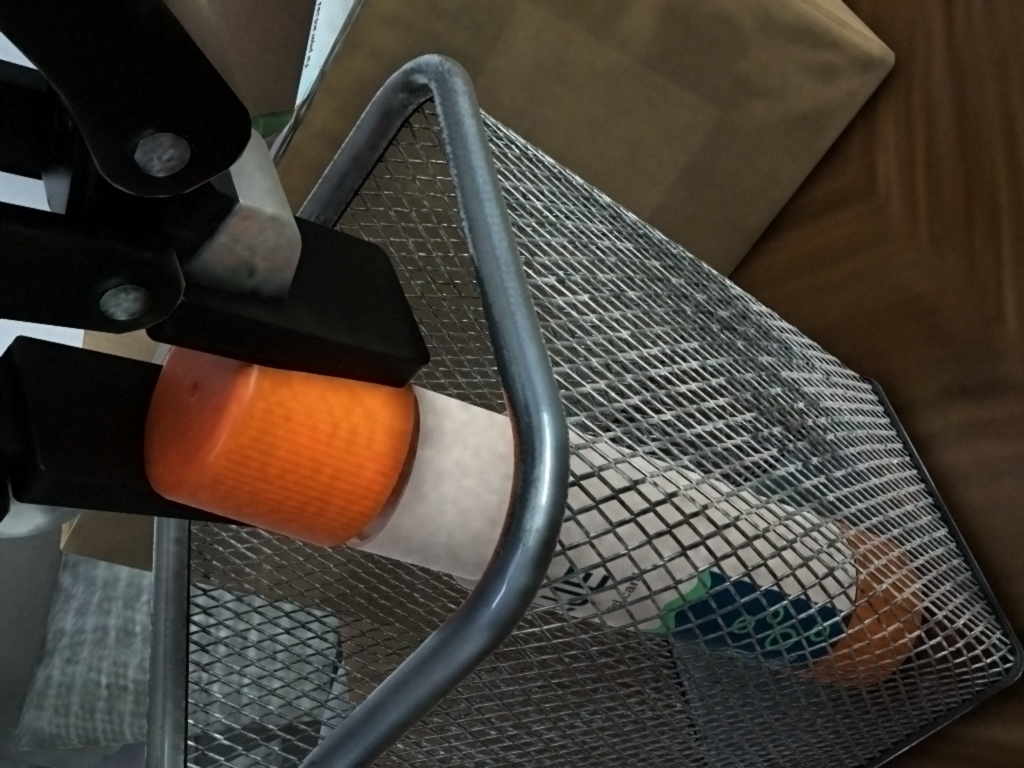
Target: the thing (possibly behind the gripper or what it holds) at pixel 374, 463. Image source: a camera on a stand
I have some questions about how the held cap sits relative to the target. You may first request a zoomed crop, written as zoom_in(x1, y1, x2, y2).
zoom_in(140, 210, 560, 630)
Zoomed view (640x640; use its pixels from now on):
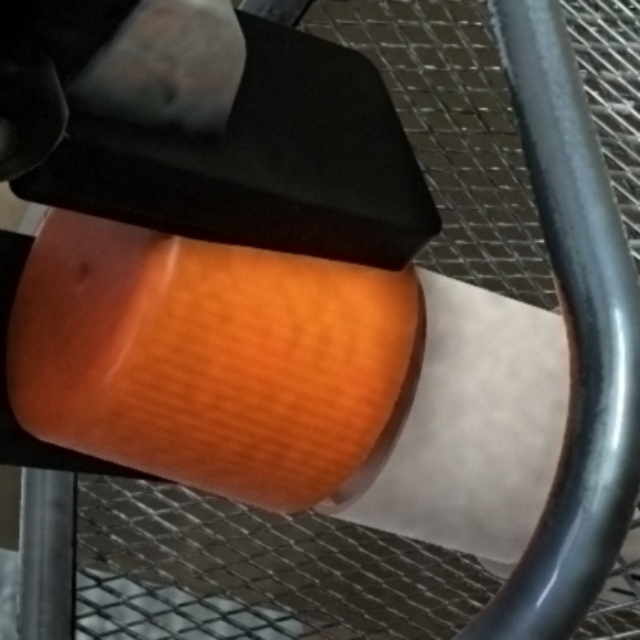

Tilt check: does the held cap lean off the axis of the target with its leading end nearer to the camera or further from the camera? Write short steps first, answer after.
Leading end at (324, 363)
20 mm back along its center line: (127, 291)
If it were straight, that would be at (113, 299)
The difference has a component of 8.4 px nearer to the camera
At about 3.4 px/mm, that's 8.4 / 3.4 = 2.5 mm
Its tail end leans asin(2.5 / 20) = 7° that way, so its leading end points further from the camera
So: Further

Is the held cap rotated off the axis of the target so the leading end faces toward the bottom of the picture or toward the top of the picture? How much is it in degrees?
Down, 3°

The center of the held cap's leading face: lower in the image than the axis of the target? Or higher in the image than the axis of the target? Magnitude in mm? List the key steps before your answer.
Leading end at (324, 363), target at (358, 385)
Gap along the axis ≈ 3.8 mm
Pushed straight on, it lands at (361, 374)
Its miss has a component of 11.7 px toward the top of the picture
Scale that way ≈ 11.06 px/mm
Offset = 11.7 / 11.06 = 1.1 mm
So: Higher, 1.1 mm
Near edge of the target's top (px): (413, 402)
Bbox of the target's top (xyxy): [296, 261, 424, 515]
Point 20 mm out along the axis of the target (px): (151, 324)
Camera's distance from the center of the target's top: 16.4 cm
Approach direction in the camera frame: [0.82, 0.29, 0.49]
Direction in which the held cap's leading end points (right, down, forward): [0.74, 0.33, 0.58]
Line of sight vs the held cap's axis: 60°
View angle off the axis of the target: 66°
